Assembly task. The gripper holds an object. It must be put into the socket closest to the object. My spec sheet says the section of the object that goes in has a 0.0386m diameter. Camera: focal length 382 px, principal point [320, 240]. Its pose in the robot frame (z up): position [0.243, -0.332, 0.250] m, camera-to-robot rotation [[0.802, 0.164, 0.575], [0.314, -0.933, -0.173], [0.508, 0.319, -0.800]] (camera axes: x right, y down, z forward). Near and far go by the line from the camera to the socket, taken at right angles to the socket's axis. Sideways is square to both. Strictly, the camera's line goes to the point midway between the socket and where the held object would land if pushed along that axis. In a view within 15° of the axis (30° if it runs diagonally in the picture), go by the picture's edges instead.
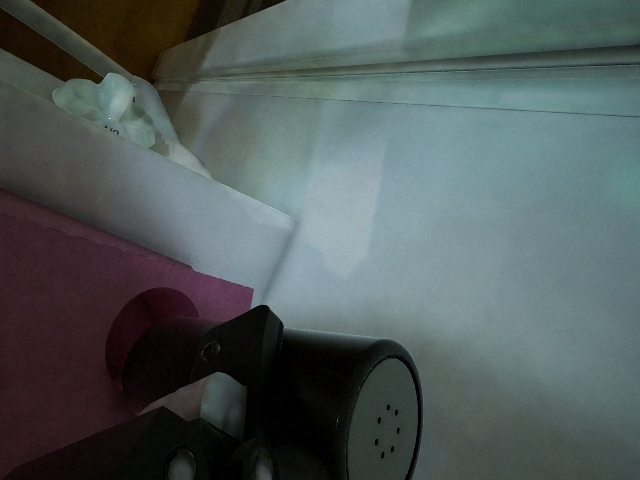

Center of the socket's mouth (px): [159, 341]
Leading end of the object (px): [173, 367]
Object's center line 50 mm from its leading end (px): [265, 394]
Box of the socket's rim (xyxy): [105, 287, 201, 398]
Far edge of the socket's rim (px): [198, 350]
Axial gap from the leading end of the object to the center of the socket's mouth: 0.0041 m
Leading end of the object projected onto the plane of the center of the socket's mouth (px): [167, 365]

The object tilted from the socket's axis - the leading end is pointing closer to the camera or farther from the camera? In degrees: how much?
Farther, 7°

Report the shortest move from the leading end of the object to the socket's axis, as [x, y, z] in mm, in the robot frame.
[-4.7, 9.2, -2.2]

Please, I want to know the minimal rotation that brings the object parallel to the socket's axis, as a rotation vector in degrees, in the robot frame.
[0, 7, -3]

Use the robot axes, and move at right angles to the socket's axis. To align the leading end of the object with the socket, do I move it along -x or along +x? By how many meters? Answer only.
-x, 0.0047 m

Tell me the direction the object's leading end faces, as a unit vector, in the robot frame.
[-0.25, -0.40, -0.88]

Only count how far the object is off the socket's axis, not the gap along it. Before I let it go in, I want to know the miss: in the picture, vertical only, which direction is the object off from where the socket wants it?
Down

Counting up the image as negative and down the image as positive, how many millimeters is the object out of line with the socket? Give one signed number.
+8.0 mm

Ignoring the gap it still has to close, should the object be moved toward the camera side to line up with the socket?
Yes

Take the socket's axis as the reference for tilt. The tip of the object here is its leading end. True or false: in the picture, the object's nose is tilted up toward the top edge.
True

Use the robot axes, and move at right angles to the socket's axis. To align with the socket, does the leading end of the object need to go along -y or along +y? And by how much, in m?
+y, 0.0092 m
